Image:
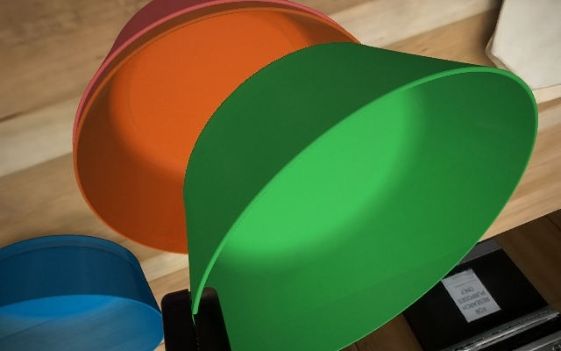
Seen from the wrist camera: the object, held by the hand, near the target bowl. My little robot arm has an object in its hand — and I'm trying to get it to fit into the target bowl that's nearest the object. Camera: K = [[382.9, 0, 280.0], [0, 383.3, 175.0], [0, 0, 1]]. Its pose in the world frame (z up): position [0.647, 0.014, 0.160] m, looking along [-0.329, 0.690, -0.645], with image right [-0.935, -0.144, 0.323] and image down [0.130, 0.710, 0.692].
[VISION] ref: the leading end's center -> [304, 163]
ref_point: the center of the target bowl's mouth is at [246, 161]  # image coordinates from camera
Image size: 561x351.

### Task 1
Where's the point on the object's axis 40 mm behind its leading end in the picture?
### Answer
[367, 235]

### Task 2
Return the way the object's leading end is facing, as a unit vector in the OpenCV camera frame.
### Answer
[-0.47, -0.60, 0.65]

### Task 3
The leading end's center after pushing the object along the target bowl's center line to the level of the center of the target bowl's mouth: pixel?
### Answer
[296, 149]

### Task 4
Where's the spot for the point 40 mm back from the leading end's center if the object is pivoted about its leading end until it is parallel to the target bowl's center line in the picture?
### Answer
[349, 247]

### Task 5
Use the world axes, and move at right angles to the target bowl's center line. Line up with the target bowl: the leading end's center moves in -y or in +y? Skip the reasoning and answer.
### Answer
+y

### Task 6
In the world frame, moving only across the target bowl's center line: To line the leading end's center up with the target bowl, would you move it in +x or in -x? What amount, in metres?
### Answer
+x, 0.020 m

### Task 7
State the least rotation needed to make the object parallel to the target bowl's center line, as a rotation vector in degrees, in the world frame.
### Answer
[-5, 8, 0]

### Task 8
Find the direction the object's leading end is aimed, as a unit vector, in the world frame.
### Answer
[0.14, 0.09, -0.99]

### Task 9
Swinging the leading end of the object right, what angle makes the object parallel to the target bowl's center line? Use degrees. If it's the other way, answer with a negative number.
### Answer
9.8

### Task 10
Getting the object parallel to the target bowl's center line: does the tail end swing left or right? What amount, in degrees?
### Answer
Left, 9.8°

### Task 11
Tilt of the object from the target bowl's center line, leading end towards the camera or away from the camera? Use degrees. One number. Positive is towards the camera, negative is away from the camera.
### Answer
-1.3
